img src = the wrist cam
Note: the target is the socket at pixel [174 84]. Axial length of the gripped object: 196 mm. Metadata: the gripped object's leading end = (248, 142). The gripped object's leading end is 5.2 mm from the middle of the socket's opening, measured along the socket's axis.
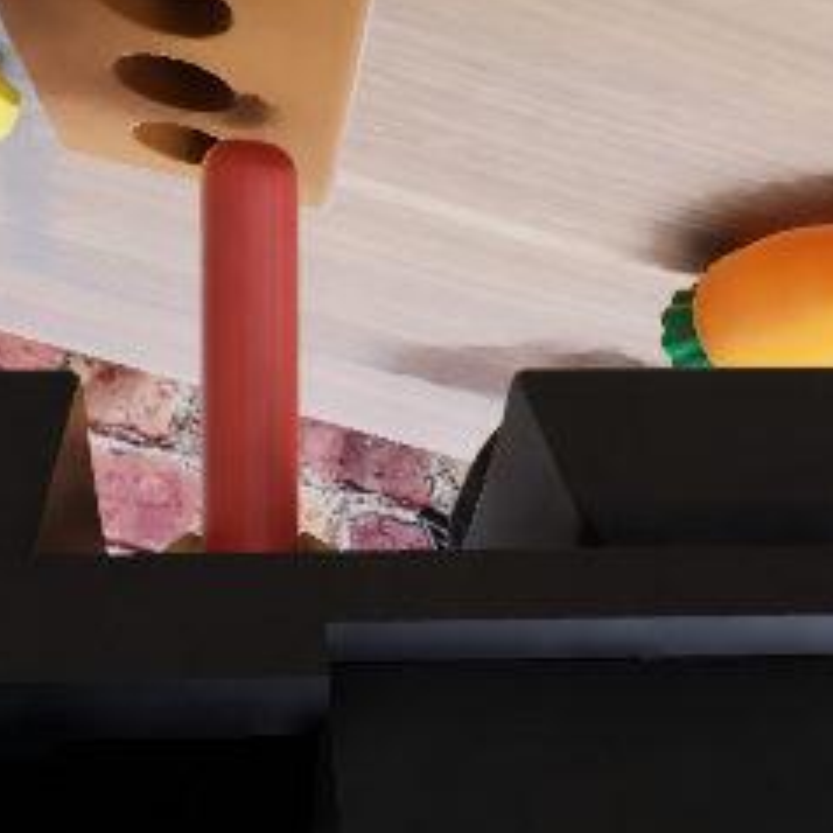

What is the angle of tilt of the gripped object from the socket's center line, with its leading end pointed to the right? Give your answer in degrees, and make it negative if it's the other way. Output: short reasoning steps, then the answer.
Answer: Leading end at (248, 142)
50 mm back along its center line: (222, 492)
If it were straight, that would be at (159, 481)
The difference has a component of 65.4 px to the right
At about 7.31 px/mm, that's 65.4 / 7.31 = 8.9 mm
Its tail end leans asin(8.9 / 50) = 10° that way, so its leading end points to the left
Answer: -10

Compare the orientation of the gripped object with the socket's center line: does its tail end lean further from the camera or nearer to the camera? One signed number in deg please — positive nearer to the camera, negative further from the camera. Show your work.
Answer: If it were straight, the gripped object would be seen about 70° from end-on
It's seen about 75° from end-on
Its tail end leans 75 - 70 = 5° further from the camera, so its leading end points nearer to the camera
Answer: -5

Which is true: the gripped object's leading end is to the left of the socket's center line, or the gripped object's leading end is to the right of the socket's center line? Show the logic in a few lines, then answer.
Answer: Leading end at (248, 142), socket at (174, 84)
Gap along the axis ≈ 5.2 mm
Pushed straight in, it lands at (256, 111)
Its miss has a component of 87.1 px to the right
Scale that way ≈ 6.43 px/mm
Offset = 87.1 / 6.43 = 13.5 mm
Answer: right

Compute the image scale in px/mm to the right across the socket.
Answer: 6.5

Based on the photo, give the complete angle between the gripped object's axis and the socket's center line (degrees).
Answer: 11
